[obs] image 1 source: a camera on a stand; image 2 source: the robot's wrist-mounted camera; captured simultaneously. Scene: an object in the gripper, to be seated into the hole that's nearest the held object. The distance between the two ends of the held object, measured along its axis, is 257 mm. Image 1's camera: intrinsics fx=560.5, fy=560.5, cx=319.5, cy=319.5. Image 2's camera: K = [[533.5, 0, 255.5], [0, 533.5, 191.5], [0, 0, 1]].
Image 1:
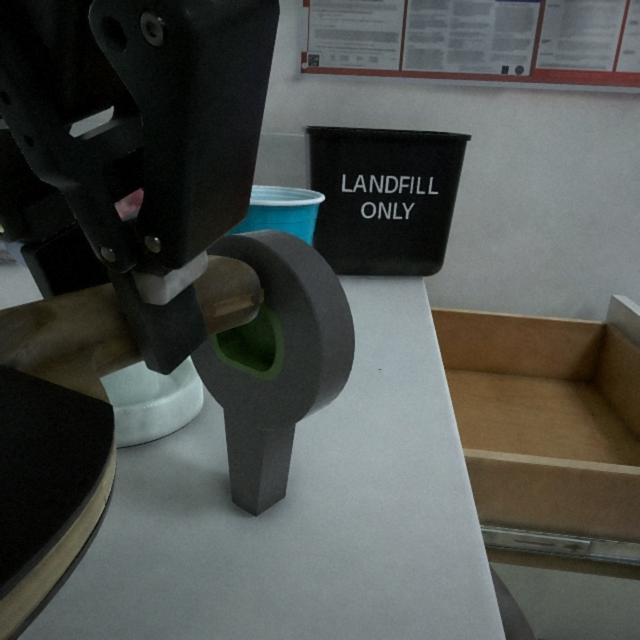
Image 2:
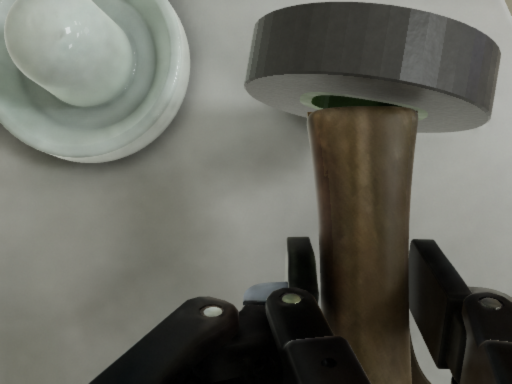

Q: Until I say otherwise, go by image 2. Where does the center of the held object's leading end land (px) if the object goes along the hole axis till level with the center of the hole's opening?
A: [364, 94]
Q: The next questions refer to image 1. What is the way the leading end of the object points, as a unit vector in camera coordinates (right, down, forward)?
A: [0.47, -0.26, 0.84]
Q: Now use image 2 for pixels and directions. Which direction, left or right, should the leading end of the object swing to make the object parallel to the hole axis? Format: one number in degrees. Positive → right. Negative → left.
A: 11
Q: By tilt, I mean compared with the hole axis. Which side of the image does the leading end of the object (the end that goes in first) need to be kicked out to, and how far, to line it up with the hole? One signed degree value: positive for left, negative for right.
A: -11°
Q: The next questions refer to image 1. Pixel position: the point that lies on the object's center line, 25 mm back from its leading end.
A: [186, 302]
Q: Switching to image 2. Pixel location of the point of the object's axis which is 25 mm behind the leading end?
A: [362, 192]
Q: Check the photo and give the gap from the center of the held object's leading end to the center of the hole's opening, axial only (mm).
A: 5.7
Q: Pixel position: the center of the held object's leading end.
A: [361, 112]
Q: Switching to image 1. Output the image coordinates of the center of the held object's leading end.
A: [228, 288]
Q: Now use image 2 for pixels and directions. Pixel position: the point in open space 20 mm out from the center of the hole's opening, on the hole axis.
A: [352, 164]
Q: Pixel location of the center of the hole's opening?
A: [361, 108]
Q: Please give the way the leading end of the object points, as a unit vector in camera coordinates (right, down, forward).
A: [-0.02, -1.00, 0.04]
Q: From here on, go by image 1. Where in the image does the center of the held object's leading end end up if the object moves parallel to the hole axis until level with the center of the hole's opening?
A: [239, 285]
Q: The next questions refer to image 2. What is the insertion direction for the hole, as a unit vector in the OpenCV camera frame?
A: [0.17, -0.99, 0.02]
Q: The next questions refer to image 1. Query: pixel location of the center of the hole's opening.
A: [244, 336]
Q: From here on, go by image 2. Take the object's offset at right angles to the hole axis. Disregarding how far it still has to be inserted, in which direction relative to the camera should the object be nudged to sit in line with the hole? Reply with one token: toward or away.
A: away
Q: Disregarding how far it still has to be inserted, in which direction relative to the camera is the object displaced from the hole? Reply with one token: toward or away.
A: toward
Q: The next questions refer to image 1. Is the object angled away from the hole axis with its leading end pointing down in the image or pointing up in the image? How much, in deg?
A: 4° up
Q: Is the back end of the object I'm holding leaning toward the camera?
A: Yes.
